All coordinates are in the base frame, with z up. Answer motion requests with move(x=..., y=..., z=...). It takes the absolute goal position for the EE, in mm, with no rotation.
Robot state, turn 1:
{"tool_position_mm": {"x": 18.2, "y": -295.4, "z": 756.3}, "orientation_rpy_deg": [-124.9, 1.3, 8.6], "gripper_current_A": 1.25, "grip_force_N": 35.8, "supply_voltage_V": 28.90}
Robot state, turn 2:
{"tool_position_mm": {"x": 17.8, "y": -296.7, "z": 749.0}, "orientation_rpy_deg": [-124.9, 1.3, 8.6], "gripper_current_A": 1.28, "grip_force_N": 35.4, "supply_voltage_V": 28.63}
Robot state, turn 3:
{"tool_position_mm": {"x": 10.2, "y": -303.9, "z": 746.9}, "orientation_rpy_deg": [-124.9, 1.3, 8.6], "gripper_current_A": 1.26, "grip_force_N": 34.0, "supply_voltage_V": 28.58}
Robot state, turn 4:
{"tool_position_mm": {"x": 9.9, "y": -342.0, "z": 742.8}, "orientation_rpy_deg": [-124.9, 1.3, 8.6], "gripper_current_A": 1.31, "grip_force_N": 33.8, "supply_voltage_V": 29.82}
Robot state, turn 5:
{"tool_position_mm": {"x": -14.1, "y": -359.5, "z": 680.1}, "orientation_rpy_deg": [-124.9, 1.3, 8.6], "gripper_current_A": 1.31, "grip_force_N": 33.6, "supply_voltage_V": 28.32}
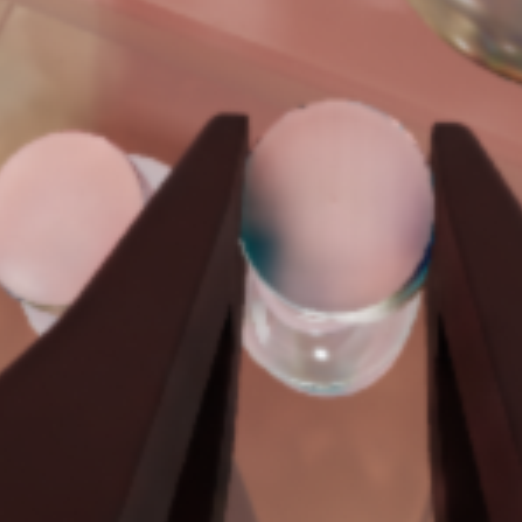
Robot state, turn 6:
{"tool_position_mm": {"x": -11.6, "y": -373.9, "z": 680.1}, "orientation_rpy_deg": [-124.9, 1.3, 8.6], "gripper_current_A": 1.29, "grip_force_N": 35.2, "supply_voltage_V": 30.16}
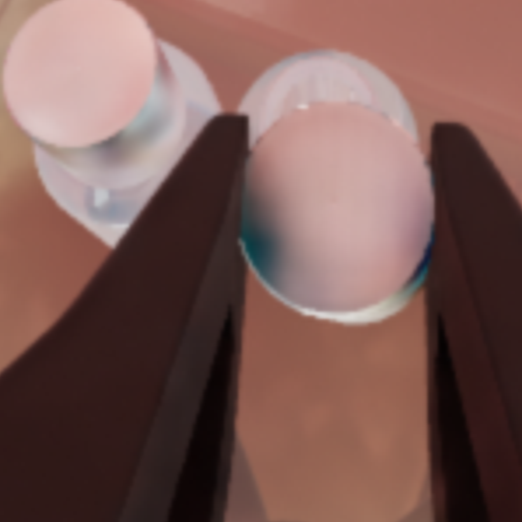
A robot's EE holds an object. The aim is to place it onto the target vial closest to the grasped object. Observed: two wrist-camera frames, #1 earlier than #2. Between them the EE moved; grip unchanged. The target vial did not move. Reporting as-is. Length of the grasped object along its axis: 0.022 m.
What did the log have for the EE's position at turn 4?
{"x": 9.9, "y": -342.0, "z": 742.8}
